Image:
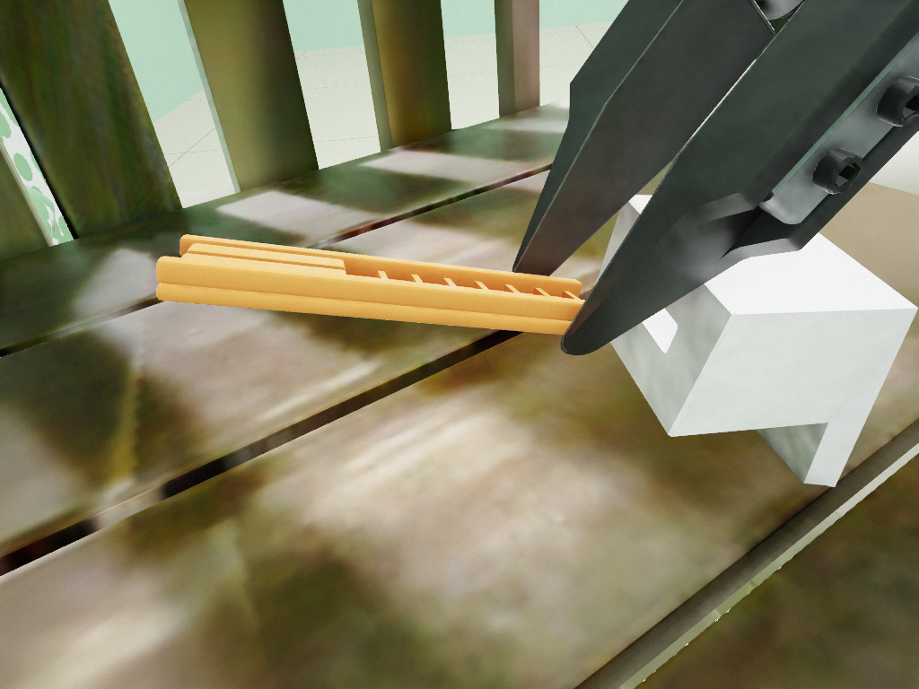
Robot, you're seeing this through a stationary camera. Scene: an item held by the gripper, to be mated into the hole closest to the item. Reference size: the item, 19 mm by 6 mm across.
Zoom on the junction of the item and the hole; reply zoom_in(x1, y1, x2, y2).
zoom_in(160, 0, 710, 550)
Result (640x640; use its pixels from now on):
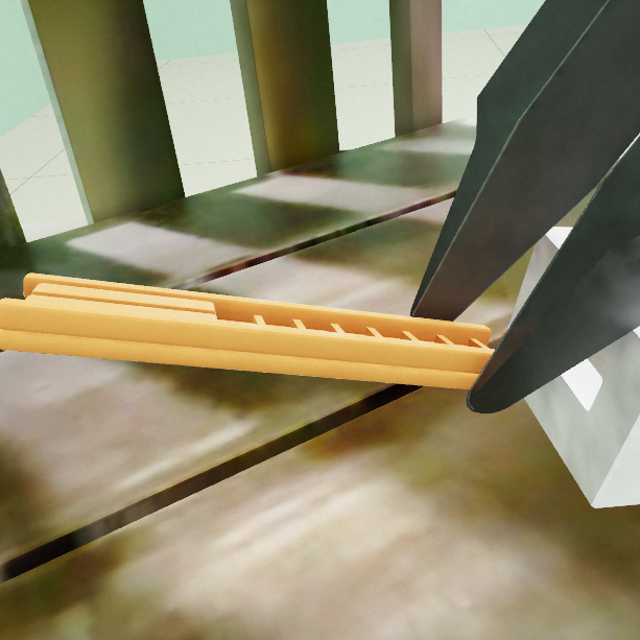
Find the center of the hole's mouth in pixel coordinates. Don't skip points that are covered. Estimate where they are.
[567, 358]
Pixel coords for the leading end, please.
[506, 357]
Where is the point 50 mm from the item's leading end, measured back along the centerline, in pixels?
[186, 325]
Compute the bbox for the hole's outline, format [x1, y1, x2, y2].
[536, 308, 603, 413]
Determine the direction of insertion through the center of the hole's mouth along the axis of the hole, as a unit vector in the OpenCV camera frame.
[0.97, -0.04, 0.24]
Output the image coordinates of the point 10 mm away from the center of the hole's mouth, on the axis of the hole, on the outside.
[511, 359]
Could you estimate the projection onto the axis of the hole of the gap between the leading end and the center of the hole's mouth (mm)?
10.7 mm
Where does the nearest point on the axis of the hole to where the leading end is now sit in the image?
[507, 360]
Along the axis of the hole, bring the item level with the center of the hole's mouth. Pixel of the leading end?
[566, 356]
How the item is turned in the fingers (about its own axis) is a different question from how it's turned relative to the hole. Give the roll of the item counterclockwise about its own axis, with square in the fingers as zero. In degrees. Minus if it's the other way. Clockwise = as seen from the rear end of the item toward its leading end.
17.5
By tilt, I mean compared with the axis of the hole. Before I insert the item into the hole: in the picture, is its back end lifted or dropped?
Lifted
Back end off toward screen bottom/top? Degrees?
Toward screen top, 6.7°
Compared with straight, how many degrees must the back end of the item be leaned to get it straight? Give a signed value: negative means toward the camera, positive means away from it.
+2.2°
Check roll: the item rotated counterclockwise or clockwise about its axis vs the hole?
counterclockwise
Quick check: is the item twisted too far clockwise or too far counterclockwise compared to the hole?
counterclockwise
